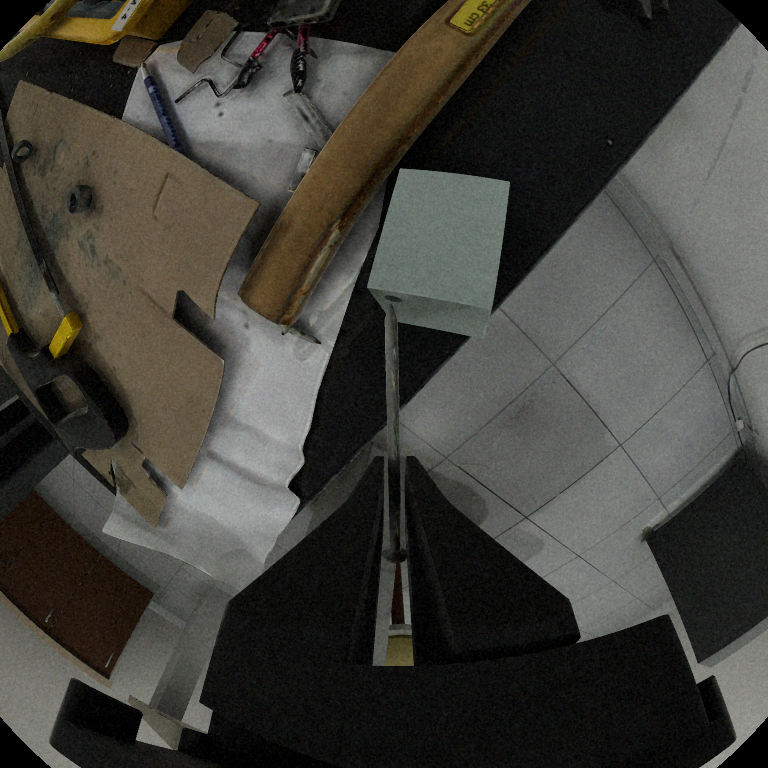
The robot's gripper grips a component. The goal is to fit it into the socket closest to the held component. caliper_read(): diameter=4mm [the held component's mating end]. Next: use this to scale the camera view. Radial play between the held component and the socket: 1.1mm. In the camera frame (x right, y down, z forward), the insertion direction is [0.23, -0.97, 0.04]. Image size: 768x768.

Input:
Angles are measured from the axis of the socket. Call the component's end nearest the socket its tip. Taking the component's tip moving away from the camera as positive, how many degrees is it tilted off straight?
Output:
-7.0°
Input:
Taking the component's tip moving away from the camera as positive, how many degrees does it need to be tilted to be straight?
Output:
7.0°
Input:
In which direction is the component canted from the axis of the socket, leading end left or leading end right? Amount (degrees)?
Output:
14.9 deg left
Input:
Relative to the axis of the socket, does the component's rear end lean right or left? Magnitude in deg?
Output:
14.9 deg right
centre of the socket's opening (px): (393, 298)
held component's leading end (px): (390, 303)
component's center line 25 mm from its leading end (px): (392, 383)
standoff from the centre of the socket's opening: 2.4 mm
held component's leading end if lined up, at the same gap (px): (391, 305)
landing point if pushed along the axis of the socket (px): (392, 296)
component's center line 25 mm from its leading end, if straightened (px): (371, 381)
